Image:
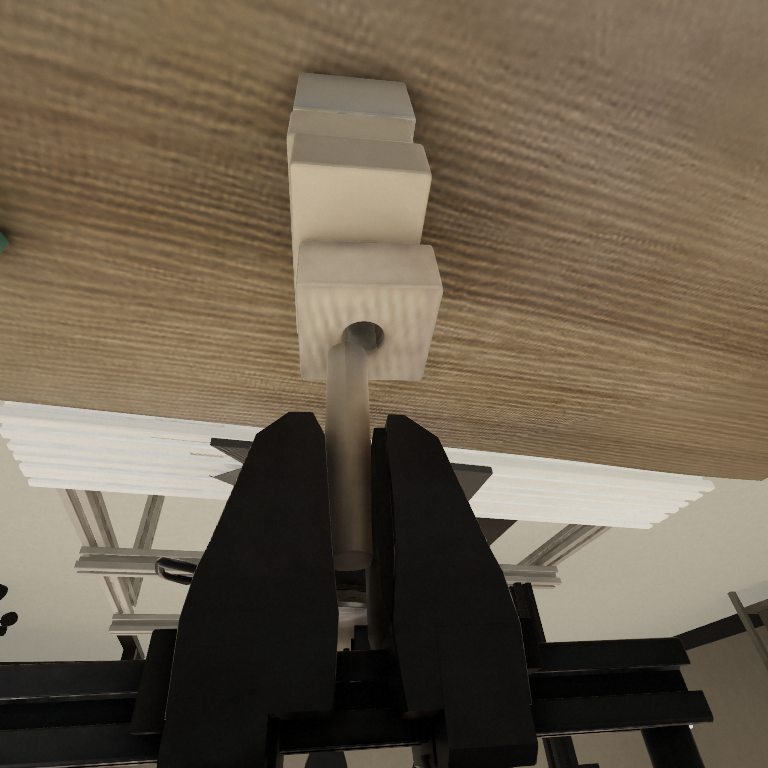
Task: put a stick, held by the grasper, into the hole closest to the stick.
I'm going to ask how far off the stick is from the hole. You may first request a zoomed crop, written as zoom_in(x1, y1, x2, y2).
zoom_in(280, 280, 460, 460)
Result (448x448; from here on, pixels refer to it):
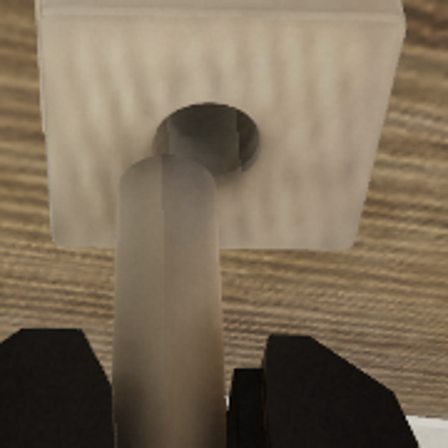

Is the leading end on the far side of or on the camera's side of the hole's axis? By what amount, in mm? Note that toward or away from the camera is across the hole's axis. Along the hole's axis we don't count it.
Far side, 4.9 mm

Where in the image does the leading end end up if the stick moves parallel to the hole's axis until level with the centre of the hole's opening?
(166, 185)

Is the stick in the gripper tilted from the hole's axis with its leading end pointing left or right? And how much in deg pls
Right, 0.4 degrees

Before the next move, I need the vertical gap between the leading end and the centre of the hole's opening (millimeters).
0.3 mm

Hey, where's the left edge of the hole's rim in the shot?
(153, 148)

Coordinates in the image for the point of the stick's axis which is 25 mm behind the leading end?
(169, 414)

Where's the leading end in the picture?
(166, 187)

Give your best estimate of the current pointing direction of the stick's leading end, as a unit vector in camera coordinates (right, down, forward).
[-0.06, -0.76, 0.65]

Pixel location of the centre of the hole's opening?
(207, 146)

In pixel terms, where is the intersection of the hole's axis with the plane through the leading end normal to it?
(207, 148)

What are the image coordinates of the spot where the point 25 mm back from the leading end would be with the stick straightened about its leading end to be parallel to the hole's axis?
(170, 412)
